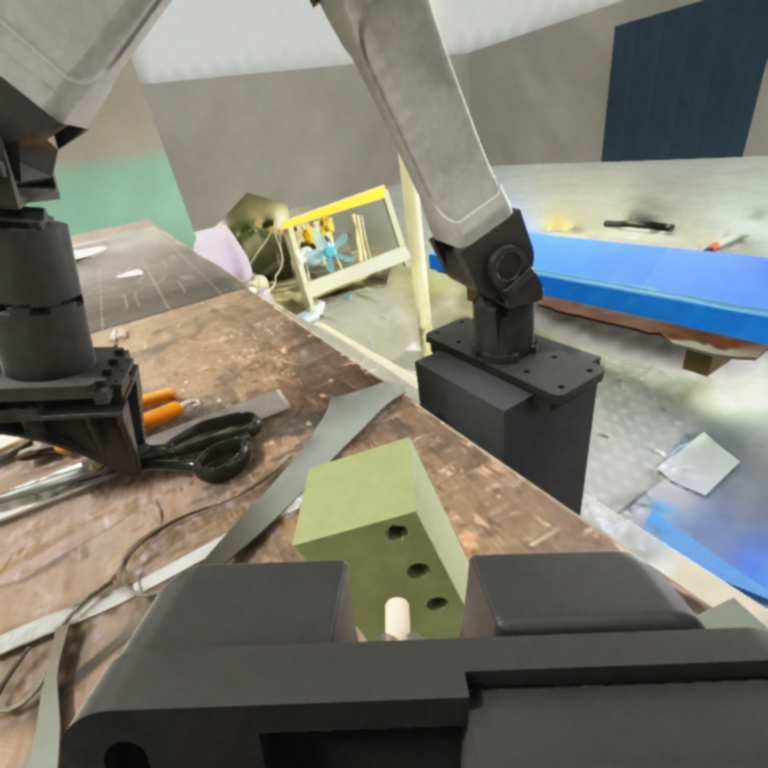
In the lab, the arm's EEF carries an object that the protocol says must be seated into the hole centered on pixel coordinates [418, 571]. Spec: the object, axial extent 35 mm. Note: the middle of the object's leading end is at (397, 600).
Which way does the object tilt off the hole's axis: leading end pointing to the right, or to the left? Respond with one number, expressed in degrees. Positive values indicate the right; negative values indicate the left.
+1
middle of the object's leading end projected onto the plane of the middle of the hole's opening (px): (396, 562)
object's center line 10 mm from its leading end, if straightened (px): (397, 628)
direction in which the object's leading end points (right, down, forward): [0.00, -0.69, 0.73]
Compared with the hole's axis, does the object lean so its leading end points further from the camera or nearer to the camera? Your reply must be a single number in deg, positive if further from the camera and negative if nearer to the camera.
-13
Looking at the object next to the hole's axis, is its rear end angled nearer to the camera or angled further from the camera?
further
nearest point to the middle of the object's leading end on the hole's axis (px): (421, 608)
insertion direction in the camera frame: [0.00, -0.51, 0.86]
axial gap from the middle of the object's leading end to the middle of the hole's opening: 15.1 mm
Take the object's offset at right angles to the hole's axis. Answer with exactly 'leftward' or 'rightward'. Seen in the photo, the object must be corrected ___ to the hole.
rightward
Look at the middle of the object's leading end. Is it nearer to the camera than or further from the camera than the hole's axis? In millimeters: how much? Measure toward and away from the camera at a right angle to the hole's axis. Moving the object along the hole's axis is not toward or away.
nearer, 5.5 mm
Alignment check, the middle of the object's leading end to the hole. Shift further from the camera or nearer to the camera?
further
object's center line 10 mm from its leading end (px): (397, 631)
